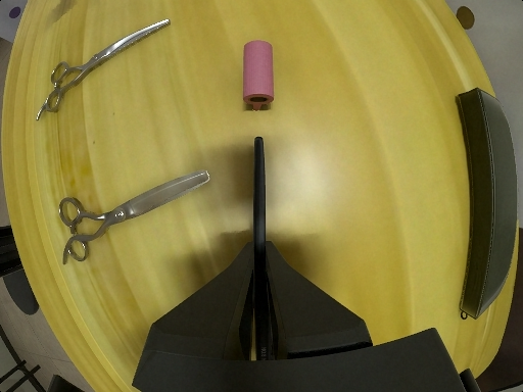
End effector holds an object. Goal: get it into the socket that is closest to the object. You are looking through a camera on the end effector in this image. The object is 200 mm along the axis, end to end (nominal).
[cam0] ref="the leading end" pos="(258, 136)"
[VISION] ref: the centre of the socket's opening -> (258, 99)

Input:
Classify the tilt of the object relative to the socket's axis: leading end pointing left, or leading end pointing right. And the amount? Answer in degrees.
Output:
0.8 degrees right

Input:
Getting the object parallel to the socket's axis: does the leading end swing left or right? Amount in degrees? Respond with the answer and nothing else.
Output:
0.8 degrees left

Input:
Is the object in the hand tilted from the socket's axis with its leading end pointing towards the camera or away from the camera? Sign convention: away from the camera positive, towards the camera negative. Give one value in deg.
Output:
0.9

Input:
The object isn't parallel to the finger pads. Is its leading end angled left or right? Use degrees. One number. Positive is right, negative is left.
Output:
1.9

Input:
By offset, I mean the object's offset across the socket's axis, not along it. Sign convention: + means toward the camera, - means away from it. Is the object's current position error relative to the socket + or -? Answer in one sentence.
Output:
The error is +.

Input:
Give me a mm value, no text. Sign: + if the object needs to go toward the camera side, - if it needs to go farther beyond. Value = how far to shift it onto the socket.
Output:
-8

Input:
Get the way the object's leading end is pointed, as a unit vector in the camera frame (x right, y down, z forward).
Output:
[0.00, -1.00, -0.04]

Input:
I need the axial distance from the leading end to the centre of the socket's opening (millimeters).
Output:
24

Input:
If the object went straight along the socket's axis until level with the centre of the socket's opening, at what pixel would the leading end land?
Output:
(258, 94)

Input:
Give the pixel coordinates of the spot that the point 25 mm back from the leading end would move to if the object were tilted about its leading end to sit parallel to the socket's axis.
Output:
(259, 183)

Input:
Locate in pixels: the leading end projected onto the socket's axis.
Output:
(258, 139)

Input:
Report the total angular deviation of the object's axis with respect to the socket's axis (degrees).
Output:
1.2

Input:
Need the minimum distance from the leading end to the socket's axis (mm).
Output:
8
